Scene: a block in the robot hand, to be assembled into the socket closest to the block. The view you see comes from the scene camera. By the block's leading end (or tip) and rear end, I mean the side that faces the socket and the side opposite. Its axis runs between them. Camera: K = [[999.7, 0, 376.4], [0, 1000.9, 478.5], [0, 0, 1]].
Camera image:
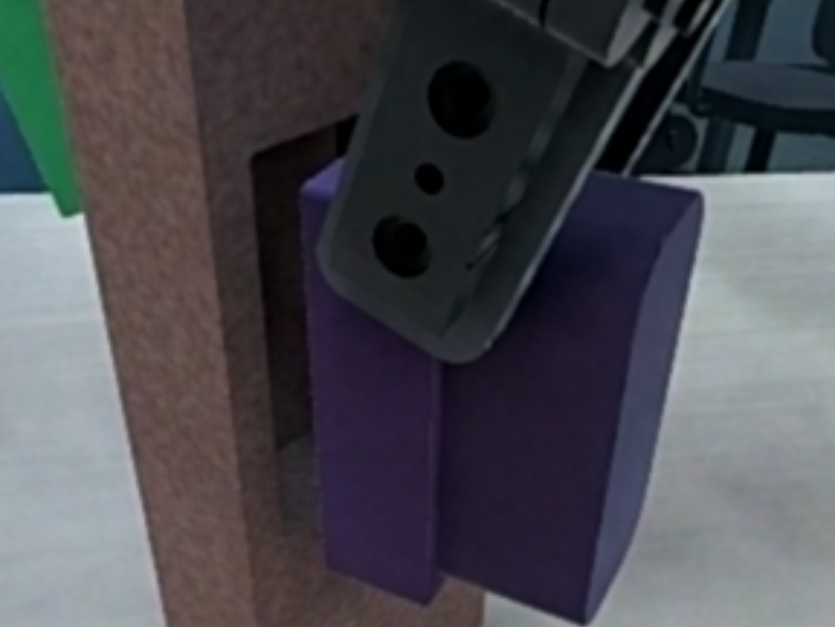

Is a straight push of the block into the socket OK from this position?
Not yet. Tilt the block's rear end 9° down in the image and 11° towards the camera, pivoting on its leading end. Move the block 1 mm up in the image and 2 mm away from the camera. Then push it straight in.
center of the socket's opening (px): (349, 330)
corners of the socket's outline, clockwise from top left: (248, 153), (425, 88), (417, 449), (282, 541)
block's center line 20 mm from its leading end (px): (496, 387)
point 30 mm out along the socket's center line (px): (510, 406)
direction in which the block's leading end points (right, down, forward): [-0.88, -0.30, 0.38]
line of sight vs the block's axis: 65°
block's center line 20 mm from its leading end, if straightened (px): (478, 402)
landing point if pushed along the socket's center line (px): (338, 336)
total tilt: 14°
